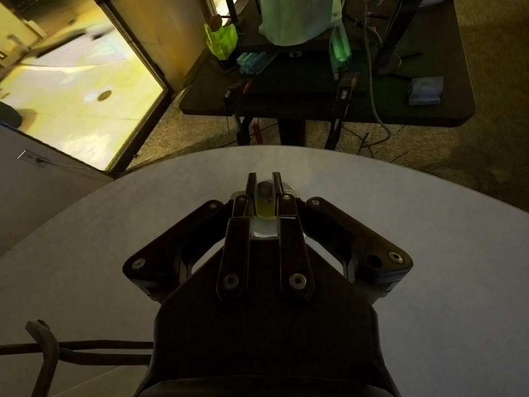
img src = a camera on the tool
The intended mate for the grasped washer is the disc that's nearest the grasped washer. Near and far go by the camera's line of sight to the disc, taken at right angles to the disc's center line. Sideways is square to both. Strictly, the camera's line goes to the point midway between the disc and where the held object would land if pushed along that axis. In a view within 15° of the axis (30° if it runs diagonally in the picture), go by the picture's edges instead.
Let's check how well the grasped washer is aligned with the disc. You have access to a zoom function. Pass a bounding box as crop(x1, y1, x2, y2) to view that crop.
crop(210, 140, 310, 240)
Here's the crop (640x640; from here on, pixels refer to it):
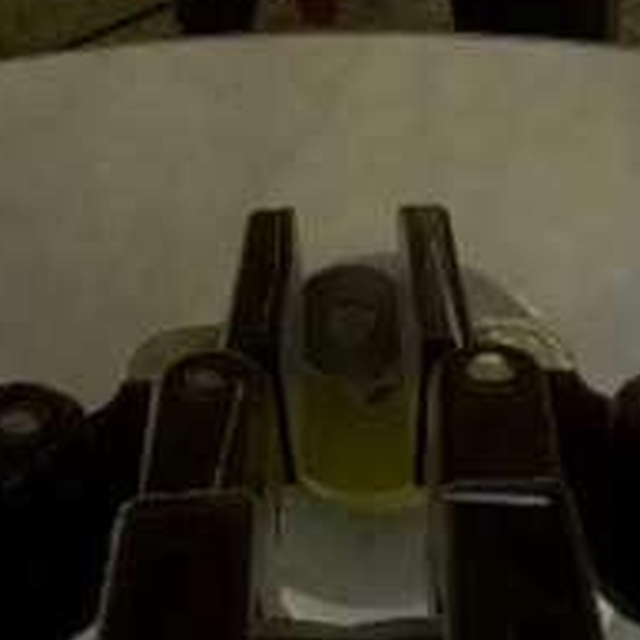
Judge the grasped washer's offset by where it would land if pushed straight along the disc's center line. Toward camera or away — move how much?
6.6 mm toward the camera.
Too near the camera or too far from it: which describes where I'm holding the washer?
Too far from it.
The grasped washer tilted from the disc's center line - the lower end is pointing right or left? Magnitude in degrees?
9° left
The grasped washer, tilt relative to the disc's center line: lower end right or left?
left
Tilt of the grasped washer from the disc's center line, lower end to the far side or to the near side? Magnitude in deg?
8° to the far side
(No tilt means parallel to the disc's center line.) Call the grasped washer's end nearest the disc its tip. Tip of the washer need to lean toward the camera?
Yes
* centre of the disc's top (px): (372, 381)
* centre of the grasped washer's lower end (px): (351, 325)
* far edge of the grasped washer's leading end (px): (327, 274)
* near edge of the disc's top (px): (419, 481)
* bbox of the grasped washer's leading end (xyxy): [289, 269, 413, 384]
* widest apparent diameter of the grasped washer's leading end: 124 px
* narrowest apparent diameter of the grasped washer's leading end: 114 px
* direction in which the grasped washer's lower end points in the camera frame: [0.02, 0.34, 0.94]
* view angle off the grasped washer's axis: 23°
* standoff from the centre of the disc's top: 7.2 mm
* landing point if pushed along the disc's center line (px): (360, 345)
